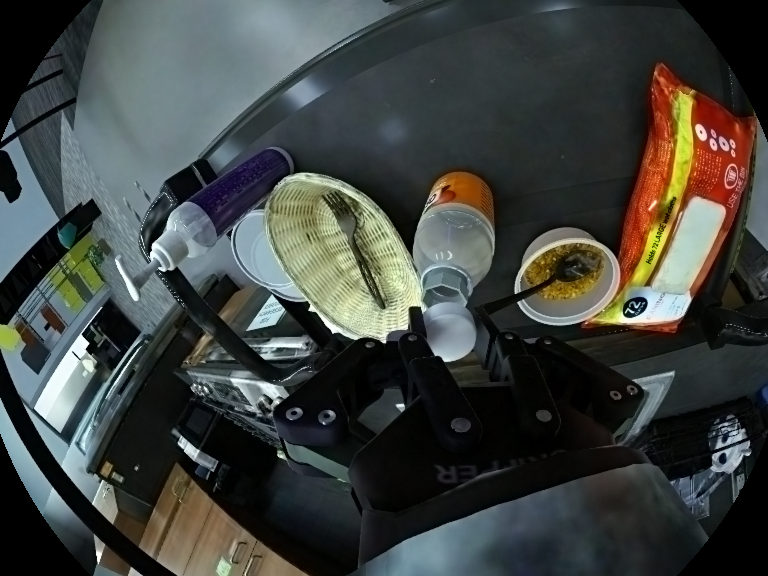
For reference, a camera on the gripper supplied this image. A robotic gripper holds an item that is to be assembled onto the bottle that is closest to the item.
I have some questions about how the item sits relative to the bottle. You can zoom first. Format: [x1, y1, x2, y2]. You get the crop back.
[400, 270, 500, 370]
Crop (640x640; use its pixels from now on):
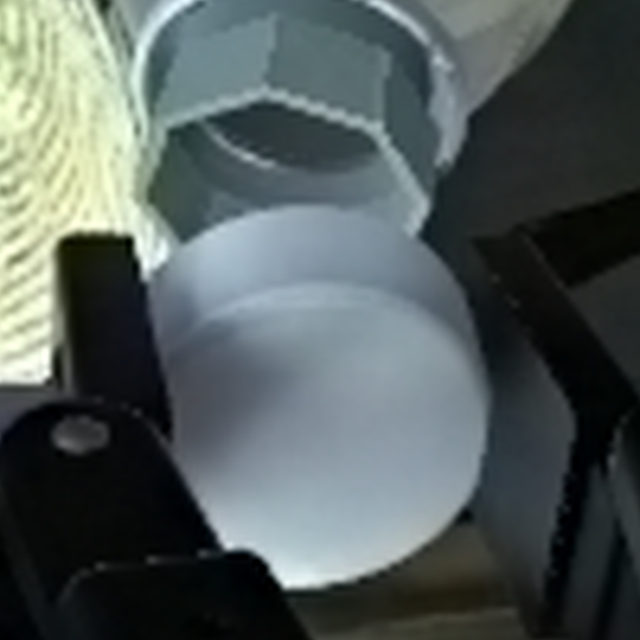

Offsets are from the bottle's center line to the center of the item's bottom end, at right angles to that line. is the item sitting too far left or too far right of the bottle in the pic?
too far right

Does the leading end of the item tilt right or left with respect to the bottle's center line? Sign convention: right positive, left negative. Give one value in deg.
-11

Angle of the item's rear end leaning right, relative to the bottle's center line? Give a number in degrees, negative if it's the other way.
11

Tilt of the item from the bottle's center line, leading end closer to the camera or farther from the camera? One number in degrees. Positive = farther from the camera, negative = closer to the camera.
17

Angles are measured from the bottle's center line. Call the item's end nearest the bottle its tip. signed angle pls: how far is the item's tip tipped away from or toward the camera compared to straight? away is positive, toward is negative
+17°

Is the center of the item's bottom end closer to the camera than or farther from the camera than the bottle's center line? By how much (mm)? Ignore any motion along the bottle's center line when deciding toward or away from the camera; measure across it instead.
Farther, 10.0 mm

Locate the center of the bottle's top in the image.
(279, 202)

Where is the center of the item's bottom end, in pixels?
(295, 360)

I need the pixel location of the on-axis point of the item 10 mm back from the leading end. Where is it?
(305, 425)

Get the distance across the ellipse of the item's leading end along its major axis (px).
361 px

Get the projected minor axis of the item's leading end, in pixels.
292 px

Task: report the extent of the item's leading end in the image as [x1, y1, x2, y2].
[114, 204, 473, 499]

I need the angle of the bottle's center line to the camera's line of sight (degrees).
46°

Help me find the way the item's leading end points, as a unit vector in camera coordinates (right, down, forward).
[0.09, -0.47, 0.88]

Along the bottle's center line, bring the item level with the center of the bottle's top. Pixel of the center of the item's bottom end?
(308, 280)

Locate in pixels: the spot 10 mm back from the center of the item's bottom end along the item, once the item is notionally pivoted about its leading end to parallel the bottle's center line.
(280, 445)
